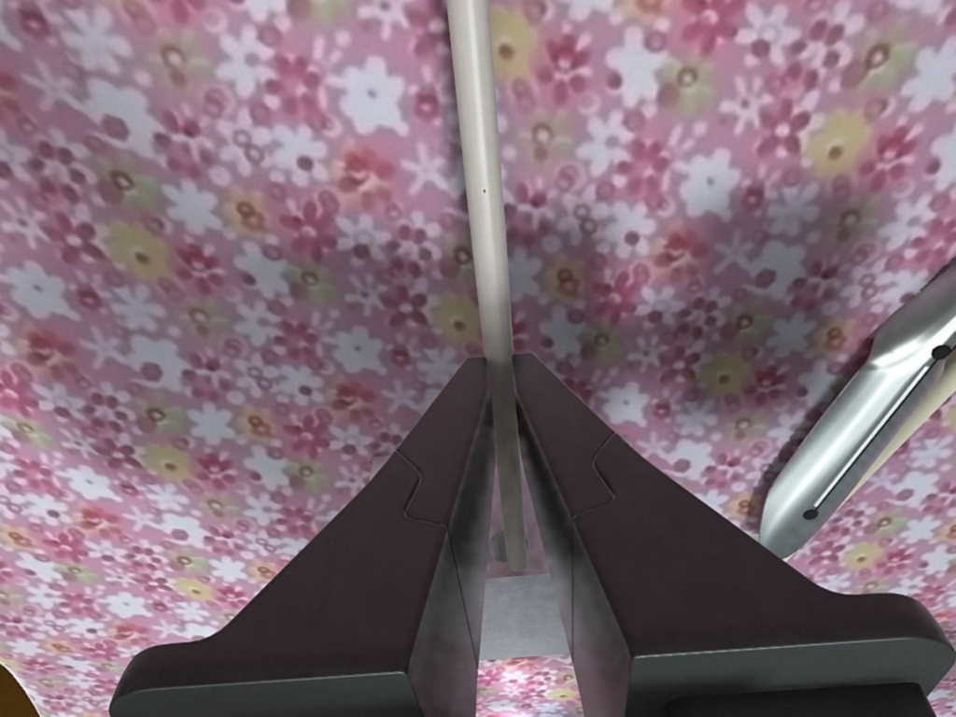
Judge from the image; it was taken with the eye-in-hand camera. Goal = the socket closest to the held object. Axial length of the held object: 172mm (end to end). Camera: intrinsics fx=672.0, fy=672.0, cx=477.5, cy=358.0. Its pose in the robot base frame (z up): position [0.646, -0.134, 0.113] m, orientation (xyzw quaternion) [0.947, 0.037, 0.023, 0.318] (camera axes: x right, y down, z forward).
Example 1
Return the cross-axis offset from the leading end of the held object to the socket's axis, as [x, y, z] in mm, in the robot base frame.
[-1.9, -0.4, -7.6]
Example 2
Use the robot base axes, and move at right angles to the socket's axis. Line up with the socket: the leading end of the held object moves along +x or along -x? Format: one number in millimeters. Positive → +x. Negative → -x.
-1.9
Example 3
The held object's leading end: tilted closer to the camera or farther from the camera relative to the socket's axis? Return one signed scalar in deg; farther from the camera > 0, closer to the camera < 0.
-9
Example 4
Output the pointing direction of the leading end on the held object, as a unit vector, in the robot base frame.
[0.17, -0.97, 0.16]
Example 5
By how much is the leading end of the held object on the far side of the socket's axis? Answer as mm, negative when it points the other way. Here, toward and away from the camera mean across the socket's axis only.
-7.7
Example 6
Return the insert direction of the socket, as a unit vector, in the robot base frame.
[0.19, -0.98, 0.00]
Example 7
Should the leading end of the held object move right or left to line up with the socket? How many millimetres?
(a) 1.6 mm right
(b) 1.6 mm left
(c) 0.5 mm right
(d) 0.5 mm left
b
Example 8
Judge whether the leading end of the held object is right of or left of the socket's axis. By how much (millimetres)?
right, 1.6 mm
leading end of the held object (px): x=517, y=565
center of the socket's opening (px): x=508, y=545
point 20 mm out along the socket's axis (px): x=500, y=488
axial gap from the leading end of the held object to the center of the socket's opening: 2.6 mm
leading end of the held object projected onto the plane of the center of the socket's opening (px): x=518, y=572
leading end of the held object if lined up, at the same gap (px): x=507, y=538
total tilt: 9 degrees
